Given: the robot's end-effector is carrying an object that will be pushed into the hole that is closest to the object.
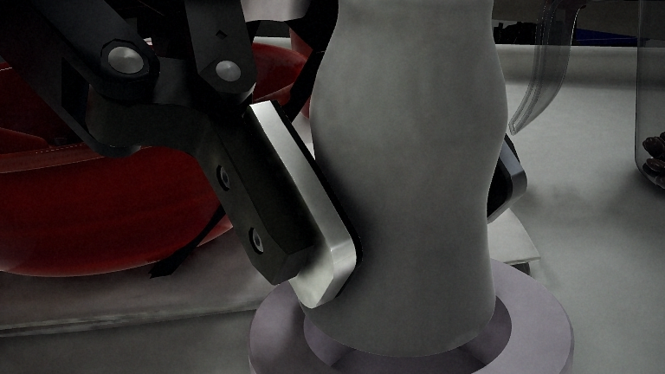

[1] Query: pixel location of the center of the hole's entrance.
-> [405, 318]
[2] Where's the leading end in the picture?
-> [394, 289]
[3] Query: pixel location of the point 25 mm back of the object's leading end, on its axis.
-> [401, 194]
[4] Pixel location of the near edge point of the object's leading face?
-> [395, 358]
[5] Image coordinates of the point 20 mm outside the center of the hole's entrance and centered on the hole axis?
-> [402, 238]
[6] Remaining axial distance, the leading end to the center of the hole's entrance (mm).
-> 4.1 mm
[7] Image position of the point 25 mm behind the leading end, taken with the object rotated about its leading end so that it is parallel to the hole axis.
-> [390, 189]
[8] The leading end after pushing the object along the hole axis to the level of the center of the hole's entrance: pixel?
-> [395, 305]
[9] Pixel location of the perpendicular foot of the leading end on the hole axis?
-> [405, 302]
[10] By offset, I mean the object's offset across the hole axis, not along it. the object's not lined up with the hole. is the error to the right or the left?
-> to the left
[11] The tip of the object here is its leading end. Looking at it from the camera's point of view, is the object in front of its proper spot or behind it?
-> behind
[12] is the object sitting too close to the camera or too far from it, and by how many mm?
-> too far from the camera, 5.5 mm
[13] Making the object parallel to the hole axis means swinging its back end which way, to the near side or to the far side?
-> far side
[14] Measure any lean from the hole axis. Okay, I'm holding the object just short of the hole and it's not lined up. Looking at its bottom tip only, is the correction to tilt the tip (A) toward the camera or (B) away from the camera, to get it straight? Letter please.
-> A
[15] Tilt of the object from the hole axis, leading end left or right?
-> left
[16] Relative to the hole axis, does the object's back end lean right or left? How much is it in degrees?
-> 5 deg right
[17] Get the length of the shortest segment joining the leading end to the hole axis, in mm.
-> 5.9
